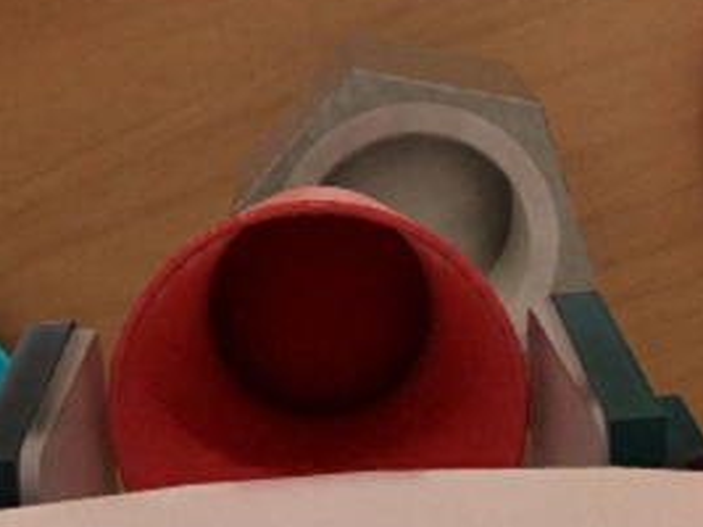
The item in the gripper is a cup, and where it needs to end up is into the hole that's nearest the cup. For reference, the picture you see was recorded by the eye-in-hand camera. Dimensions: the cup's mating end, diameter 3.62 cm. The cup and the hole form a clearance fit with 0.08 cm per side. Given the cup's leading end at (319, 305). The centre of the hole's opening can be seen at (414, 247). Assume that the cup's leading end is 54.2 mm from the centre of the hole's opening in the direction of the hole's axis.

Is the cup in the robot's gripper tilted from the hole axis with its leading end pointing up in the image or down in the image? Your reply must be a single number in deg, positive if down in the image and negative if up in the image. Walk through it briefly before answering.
Leading end at (319, 305)
50 mm back along its center line: (317, 403)
If it were straight, that would be at (316, 442)
The difference has a component of 38.1 px up in the image
At about 9.34 px/mm, that's 38.1 / 9.34 = 4.1 mm
Its tail end leans asin(4.1 / 50) = 5° that way, so its leading end points down in the image
Answer: 5
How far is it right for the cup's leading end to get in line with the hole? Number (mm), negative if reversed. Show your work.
Leading end at (319, 305), hole at (414, 247)
Gap along the axis ≈ 54.2 mm
Pushed straight in, it lands at (320, 212)
Its miss has a component of 93.9 px left
Scale that way ≈ 6.14 px/mm
Offset = 93.9 / 6.14 = 15.3 mm
Answer: 15.3
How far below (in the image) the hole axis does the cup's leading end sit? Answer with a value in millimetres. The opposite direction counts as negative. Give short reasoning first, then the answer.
Leading end at (319, 305), hole at (414, 247)
Gap along the axis ≈ 54.2 mm
Pushed straight in, it lands at (320, 212)
Its miss has a component of 34.5 px up in the image
Scale that way ≈ 6.0 px/mm
Offset = 34.5 / 6.0 = 5.8 mm
Answer: -5.8
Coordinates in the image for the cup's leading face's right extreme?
(438, 305)
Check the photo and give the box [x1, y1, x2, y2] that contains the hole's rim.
[298, 131, 530, 357]
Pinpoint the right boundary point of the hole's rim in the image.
(530, 247)
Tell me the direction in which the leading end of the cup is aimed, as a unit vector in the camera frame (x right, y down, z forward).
[0.02, -0.24, 0.97]
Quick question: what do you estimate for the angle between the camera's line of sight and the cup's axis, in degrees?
11
